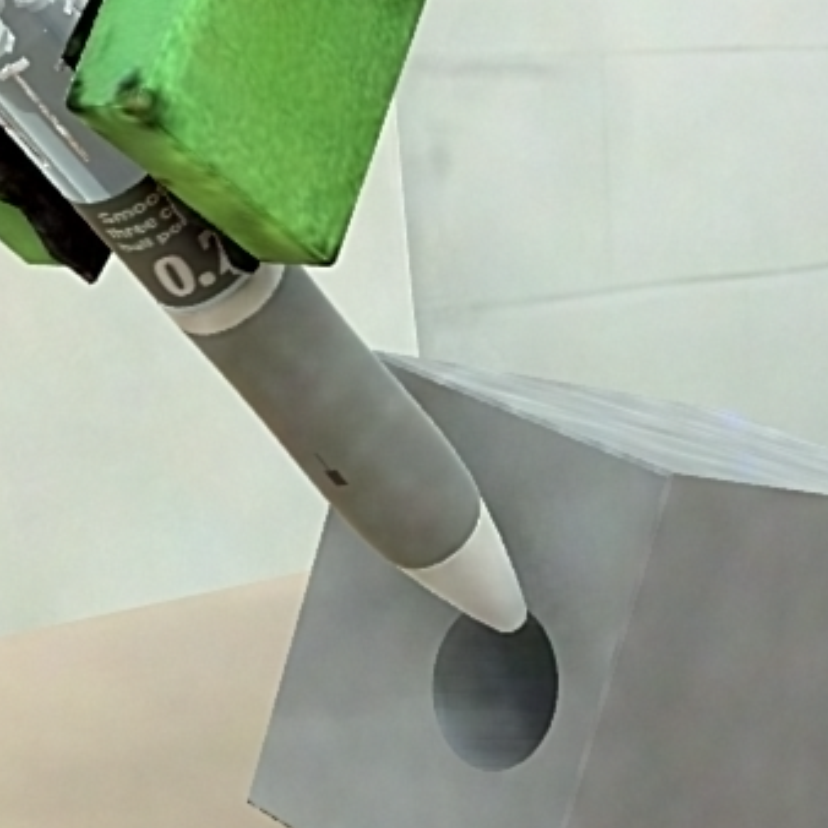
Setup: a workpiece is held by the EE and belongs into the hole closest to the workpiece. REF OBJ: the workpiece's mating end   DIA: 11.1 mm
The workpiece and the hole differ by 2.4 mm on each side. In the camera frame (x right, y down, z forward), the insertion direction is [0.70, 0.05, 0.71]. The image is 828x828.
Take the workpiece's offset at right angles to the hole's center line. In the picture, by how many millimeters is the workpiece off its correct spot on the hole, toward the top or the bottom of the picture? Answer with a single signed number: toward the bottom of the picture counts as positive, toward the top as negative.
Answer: -6.3 mm

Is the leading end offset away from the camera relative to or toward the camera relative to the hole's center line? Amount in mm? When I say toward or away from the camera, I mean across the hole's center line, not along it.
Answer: toward, 3.9 mm

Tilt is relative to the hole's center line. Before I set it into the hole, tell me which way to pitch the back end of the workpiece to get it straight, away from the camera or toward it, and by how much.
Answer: Away from the camera by 10°

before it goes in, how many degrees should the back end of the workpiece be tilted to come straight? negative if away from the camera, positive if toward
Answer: -10°

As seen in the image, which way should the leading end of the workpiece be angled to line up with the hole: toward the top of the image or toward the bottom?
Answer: top

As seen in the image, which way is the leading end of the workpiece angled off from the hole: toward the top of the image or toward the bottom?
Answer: bottom

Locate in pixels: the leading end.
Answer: (511, 617)

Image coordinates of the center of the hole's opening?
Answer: (493, 685)

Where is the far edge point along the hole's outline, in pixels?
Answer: (432, 680)

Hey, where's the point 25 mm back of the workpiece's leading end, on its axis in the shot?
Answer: (381, 463)

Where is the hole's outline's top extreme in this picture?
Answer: (499, 599)

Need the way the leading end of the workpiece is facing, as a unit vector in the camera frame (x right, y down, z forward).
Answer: [0.46, 0.52, 0.72]

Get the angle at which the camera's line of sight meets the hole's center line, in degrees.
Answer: 43 degrees

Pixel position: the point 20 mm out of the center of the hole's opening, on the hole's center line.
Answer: (338, 678)

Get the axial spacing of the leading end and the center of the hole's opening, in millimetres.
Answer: 2.4 mm

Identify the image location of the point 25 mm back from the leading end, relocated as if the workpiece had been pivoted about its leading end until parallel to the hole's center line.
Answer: (310, 603)

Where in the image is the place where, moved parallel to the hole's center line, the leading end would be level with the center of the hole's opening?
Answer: (528, 618)

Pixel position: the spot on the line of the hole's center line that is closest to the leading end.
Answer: (476, 684)

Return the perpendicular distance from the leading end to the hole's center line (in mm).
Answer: 7.4 mm
